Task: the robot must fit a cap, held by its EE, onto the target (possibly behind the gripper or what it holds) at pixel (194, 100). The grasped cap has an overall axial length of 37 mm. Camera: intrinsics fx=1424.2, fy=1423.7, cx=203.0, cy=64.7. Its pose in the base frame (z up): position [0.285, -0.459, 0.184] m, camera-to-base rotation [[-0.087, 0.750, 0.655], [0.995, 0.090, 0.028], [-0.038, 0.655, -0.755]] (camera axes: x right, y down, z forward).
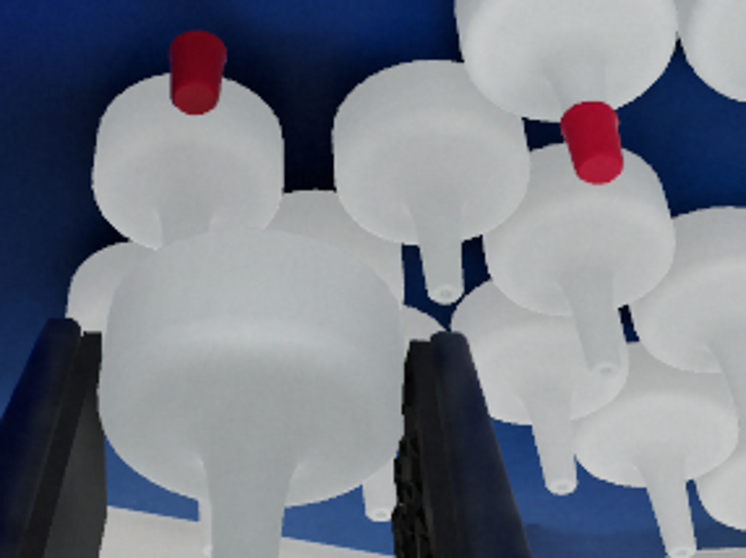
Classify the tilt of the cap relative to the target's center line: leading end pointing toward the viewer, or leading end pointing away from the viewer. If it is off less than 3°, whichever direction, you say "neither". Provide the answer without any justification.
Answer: neither
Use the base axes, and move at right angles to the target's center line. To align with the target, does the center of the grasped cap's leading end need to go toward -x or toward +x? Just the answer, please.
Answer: +x
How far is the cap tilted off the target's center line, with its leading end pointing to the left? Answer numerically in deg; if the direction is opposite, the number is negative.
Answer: -1.5
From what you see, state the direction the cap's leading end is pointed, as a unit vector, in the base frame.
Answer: [0.00, 0.03, -1.00]
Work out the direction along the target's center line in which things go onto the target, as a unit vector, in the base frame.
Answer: [0.00, 0.00, -1.00]
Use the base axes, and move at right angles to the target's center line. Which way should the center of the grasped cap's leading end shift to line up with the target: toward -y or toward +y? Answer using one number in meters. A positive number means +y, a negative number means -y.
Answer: -0.008
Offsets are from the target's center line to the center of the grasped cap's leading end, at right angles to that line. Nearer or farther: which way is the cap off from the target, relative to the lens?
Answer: Nearer
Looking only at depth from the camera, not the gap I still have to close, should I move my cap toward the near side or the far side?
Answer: Toward the far side.
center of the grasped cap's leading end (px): (255, 327)
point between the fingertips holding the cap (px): (252, 428)
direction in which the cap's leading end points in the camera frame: [0.06, -0.65, 0.76]
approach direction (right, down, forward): [0.04, -0.65, 0.75]
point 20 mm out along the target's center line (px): (188, 206)
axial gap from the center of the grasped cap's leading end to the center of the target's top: 0.042 m
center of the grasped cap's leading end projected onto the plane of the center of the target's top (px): (258, 78)
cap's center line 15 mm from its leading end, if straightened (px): (253, 441)
